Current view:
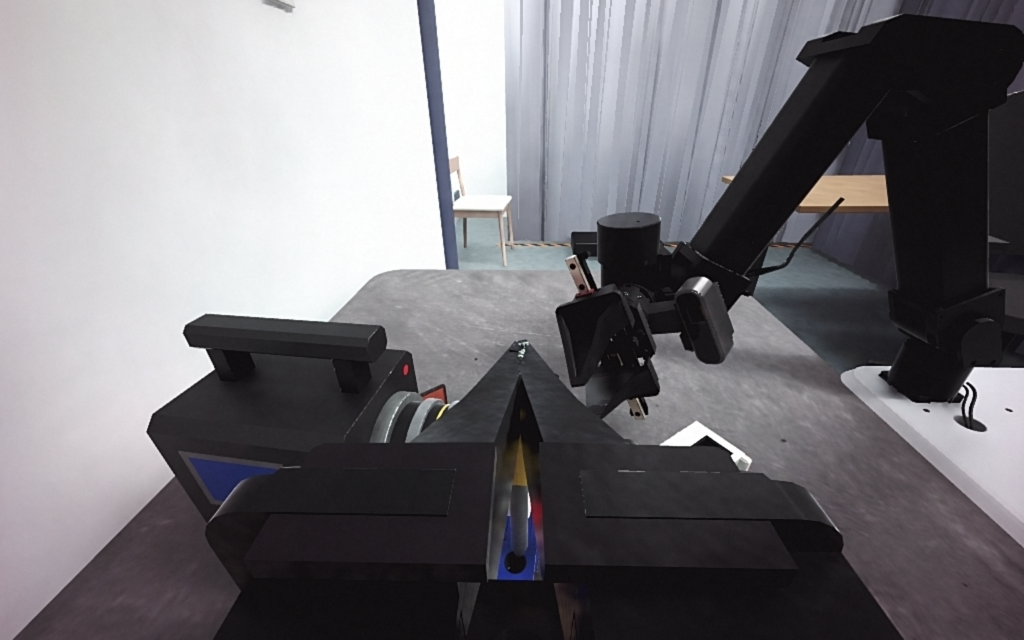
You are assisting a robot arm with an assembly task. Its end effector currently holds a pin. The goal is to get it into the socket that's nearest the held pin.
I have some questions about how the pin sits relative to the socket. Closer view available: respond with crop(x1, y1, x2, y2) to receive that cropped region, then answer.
crop(460, 490, 560, 590)
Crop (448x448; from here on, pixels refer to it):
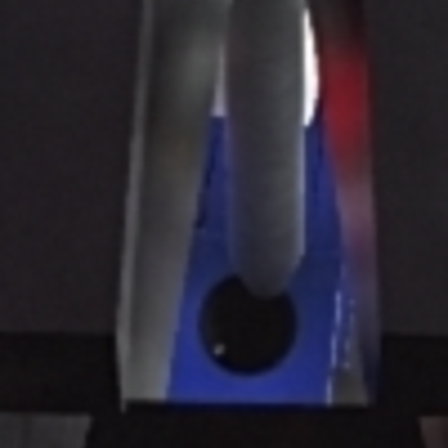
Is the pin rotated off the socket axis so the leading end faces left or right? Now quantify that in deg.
0 degrees
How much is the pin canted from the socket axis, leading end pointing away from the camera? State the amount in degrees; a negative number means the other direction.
0
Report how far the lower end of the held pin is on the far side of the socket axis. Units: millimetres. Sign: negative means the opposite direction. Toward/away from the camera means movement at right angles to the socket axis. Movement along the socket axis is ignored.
3.6
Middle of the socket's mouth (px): [247, 323]
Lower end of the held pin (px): [265, 277]
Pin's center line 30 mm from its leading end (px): [265, 74]
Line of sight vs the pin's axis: 30 degrees
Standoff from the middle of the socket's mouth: 1.0 mm
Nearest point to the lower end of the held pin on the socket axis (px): [247, 317]
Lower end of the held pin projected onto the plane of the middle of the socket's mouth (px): [265, 283]
